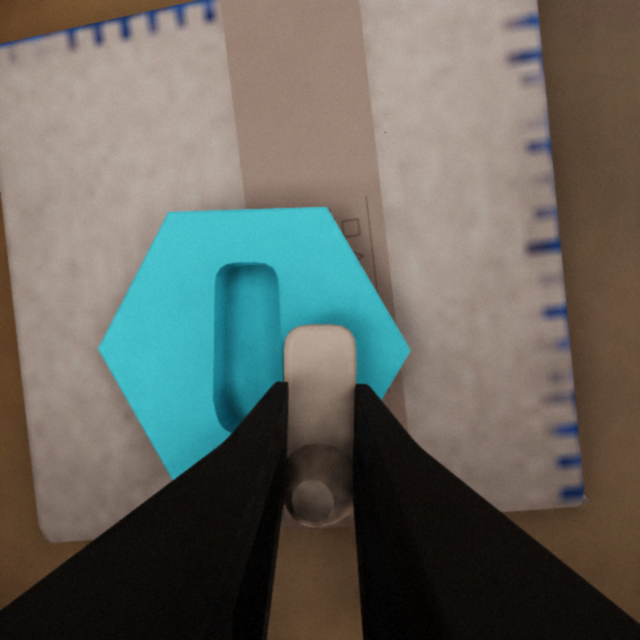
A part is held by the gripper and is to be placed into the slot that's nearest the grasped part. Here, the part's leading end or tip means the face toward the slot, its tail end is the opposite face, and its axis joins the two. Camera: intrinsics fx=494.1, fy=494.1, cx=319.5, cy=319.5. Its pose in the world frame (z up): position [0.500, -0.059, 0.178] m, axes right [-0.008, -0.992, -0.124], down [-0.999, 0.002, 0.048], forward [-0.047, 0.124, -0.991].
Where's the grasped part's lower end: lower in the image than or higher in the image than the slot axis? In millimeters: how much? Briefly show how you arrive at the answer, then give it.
Leading end at (322, 417), slot at (247, 349)
Gap along the axis ≈ 9.3 mm
Pushed straight in, it lands at (326, 409)
Its miss has a component of 57.7 px down in the image
Scale that way ≈ 3.69 px/mm
Offset = 57.7 / 3.69 = 15.6 mm
Answer: lower, 15.6 mm
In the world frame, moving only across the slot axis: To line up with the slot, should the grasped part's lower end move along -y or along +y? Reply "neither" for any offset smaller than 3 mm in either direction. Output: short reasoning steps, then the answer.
Move right ≈ -21.7 mm, along [-0.01, -1.00, 0.00]
Move down in the image ≈ -15.7 mm, along [-1.00, 0.01, 0.00]
y: -21.7 × -1.0 + -15.7 × 0.01 = 21.5 mm
Answer: +y
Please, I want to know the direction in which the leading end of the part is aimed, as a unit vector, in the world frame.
[-0.04, 0.00, -1.00]
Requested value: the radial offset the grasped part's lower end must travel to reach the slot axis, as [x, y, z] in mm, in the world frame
[15.8, 21.6, 0.0]
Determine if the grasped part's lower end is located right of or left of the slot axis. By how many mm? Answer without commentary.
right, 21.7 mm
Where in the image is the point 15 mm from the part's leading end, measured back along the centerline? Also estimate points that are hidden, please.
(314, 431)
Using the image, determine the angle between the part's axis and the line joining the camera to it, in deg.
13°
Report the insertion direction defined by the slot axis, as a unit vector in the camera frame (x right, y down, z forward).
[0.12, -0.05, 0.99]
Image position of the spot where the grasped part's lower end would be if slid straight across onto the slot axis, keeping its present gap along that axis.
(237, 353)
